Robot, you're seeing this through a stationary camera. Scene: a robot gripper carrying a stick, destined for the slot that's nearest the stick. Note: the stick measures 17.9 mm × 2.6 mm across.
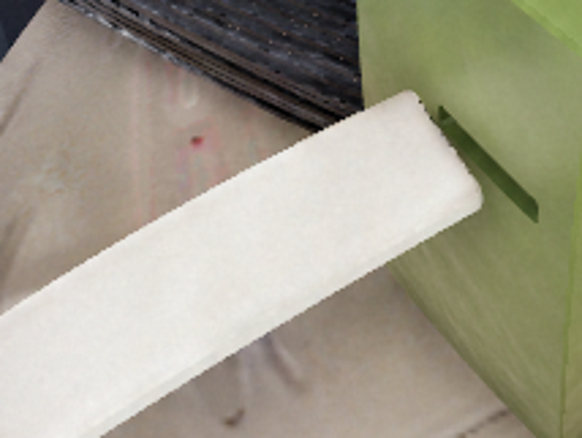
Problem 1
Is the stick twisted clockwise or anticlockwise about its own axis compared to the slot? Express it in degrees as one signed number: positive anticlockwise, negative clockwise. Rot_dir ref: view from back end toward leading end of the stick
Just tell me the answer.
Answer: -3
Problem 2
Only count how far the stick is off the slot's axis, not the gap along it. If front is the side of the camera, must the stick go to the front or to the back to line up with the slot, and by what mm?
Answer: To the front, 3.5 mm.
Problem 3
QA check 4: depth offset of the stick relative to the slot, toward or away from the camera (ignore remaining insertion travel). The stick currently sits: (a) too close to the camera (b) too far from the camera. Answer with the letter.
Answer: b
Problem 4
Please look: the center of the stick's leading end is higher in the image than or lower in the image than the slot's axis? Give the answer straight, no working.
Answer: Higher
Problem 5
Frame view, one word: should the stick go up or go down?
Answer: down
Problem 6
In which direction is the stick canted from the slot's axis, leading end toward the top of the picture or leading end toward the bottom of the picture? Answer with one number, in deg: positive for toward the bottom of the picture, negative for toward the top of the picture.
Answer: -2
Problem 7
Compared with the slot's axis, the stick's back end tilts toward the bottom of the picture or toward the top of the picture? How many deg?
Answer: 2° down
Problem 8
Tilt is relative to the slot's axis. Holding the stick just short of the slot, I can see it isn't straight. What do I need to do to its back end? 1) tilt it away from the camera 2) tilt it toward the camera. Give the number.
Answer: 2
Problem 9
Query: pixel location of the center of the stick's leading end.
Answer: (446, 143)
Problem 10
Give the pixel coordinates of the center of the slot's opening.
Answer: (484, 161)
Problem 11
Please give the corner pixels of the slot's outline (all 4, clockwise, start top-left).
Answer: (438, 102), (538, 203), (537, 226), (439, 125)
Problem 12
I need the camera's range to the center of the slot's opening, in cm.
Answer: 8.1 cm
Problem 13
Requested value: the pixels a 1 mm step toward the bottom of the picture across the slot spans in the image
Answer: 9.5
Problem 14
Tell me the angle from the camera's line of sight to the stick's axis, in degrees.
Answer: 78
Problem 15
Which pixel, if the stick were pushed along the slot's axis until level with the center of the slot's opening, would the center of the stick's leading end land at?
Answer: (459, 137)
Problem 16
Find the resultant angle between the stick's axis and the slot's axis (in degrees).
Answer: 11
